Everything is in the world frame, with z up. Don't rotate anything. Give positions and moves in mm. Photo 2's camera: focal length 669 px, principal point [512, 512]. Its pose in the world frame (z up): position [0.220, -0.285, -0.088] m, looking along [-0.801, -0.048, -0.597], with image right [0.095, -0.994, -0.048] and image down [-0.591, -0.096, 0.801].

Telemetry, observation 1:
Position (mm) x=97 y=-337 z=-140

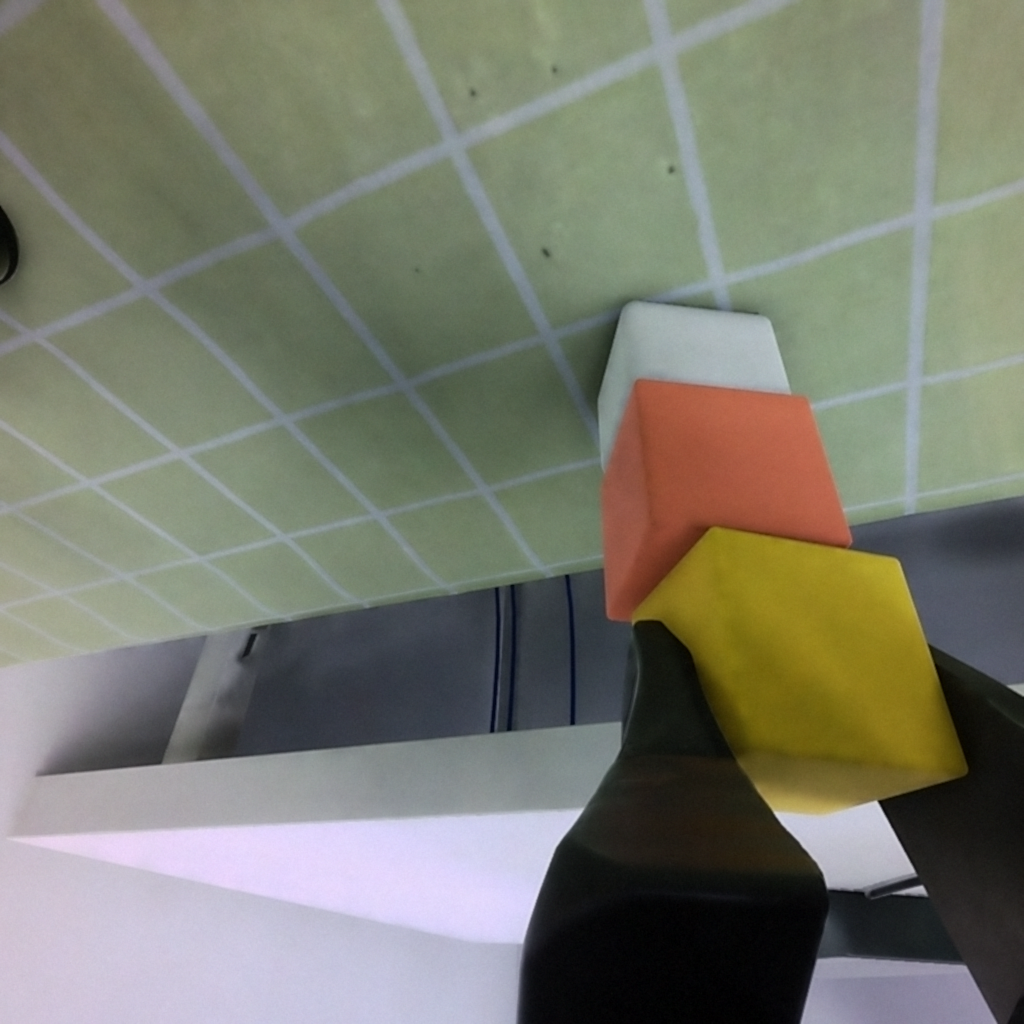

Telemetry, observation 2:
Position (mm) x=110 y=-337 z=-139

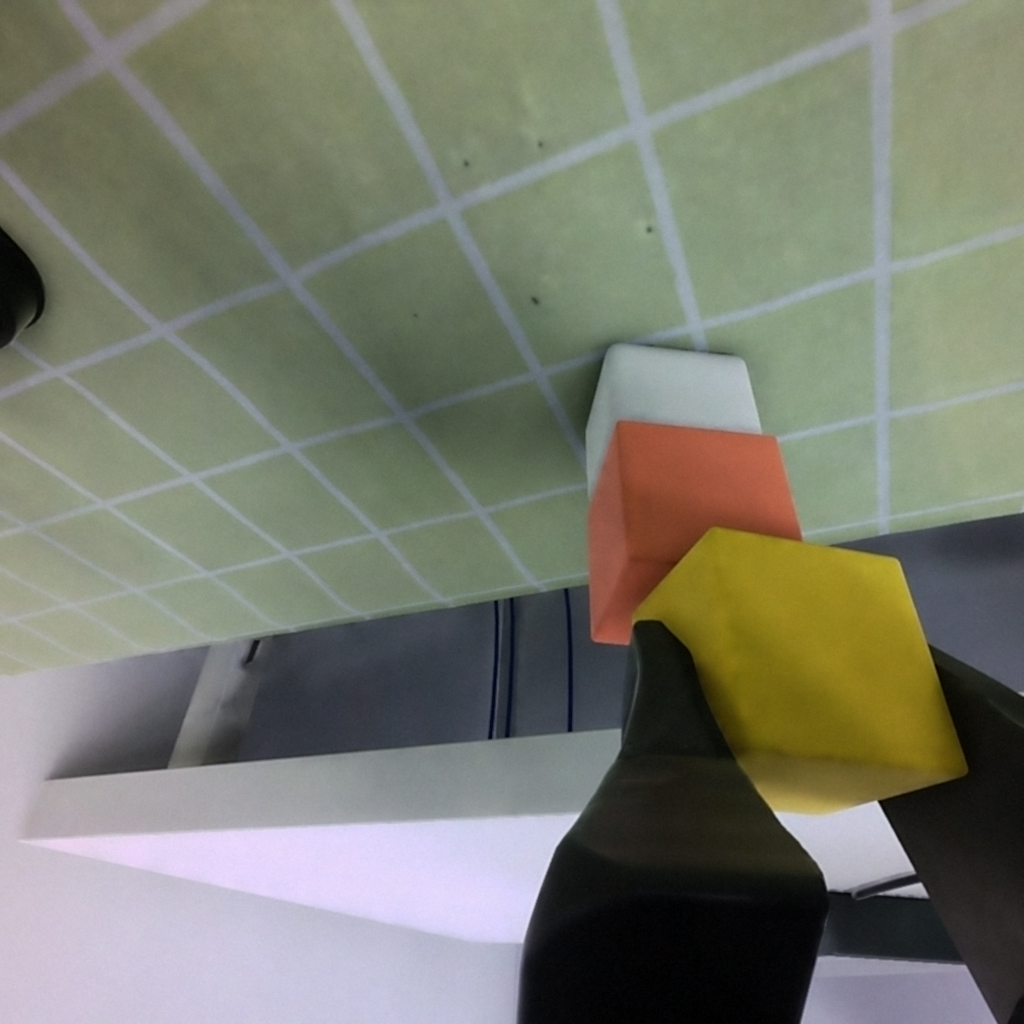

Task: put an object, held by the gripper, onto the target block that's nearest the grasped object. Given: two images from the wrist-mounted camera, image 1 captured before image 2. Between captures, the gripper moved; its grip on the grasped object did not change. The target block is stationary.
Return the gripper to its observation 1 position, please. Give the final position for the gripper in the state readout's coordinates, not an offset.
x=97 y=-337 z=-140
